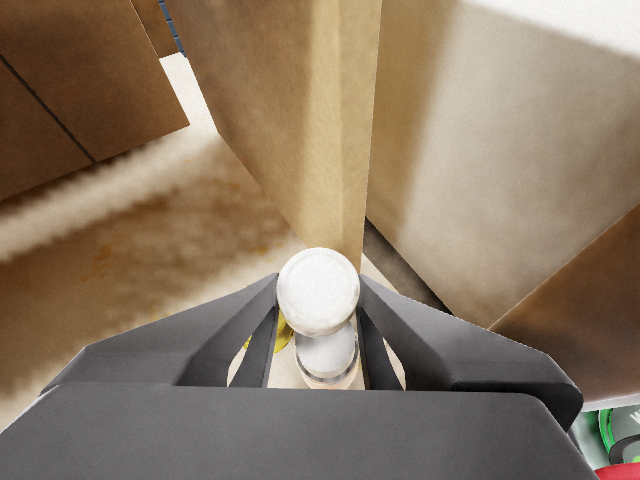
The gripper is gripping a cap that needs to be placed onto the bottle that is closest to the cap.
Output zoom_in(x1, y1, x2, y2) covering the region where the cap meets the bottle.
zoom_in(200, 230, 420, 450)
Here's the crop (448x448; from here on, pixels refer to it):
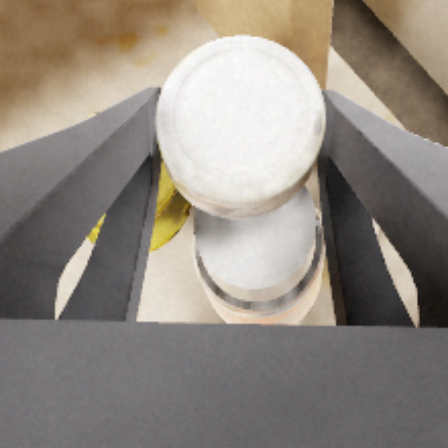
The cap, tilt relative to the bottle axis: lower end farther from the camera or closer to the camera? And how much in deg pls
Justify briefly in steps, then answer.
Lower end at [240, 135]
10 mm back along its center line: [240, 118]
If it were straight, that would be at [235, 113]
The difference has a component of 5.8 px closer to the camera
At about 4.89 px/mm, that's 5.8 / 4.89 = 1.2 mm
Its tail end leans asin(1.2 / 10) = 7° that way, so its lower end points farther from the camera
=> 7° farther
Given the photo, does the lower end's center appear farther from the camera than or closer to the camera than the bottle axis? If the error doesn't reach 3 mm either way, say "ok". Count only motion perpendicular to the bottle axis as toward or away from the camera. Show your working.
Lower end at [240, 135], bottle at [255, 220]
Gap along the axis ≈ 7.2 mm
Pushed straight on, it lands at [242, 150]
Its miss has a component of 71.3 px farther from the camera
Scale that way ≈ 4.82 px/mm
Offset = 71.3 / 4.82 = 14.8 mm
=> farther
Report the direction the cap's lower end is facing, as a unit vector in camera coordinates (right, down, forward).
[-0.01, 0.49, 0.87]
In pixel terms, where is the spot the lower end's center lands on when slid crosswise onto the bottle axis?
[252, 208]
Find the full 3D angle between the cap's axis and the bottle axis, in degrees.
8
